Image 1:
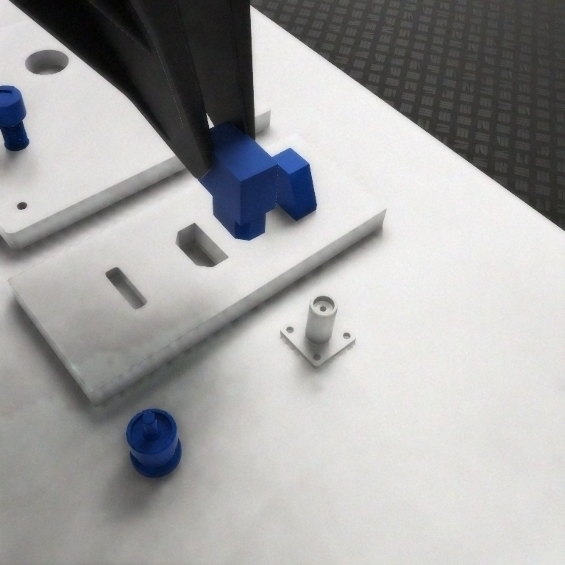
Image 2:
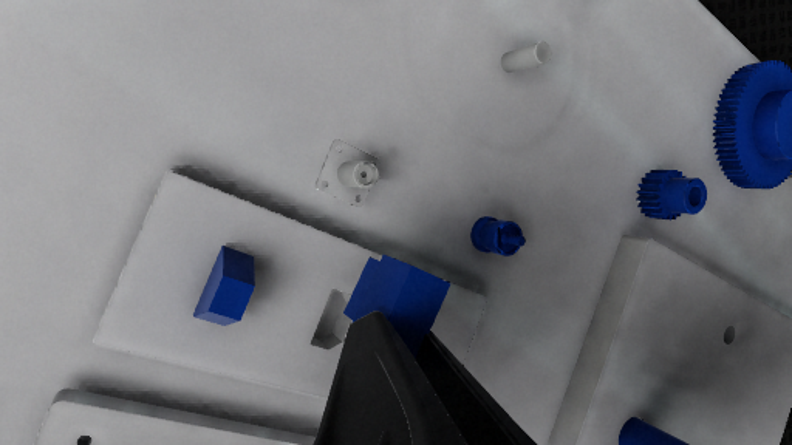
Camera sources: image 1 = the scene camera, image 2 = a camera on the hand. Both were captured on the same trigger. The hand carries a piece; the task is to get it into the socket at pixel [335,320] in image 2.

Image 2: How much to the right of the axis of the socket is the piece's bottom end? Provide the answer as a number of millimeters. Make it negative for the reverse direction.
2

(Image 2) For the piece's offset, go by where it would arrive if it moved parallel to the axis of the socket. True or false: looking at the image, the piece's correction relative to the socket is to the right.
False

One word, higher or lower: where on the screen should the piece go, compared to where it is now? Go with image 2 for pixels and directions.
lower

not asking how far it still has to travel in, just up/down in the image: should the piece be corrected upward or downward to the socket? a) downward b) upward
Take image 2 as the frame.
a

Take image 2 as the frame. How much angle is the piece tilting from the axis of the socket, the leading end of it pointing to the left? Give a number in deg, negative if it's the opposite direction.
0

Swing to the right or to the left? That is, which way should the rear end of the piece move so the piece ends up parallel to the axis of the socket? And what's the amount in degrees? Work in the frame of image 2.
0 degrees
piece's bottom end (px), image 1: (236, 220)
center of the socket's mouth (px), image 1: (198, 246)
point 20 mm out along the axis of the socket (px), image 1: (196, 202)
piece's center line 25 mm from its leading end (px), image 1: (236, 154)
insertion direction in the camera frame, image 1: [-0.06, 0.61, 0.79]
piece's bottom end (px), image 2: (368, 290)
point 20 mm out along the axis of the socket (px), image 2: (358, 339)
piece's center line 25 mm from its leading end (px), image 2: (410, 314)
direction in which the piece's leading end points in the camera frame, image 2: [-0.43, -0.11, 0.90]
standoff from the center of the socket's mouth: 22 mm
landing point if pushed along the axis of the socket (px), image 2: (341, 275)
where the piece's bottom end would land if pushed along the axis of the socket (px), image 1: (235, 268)
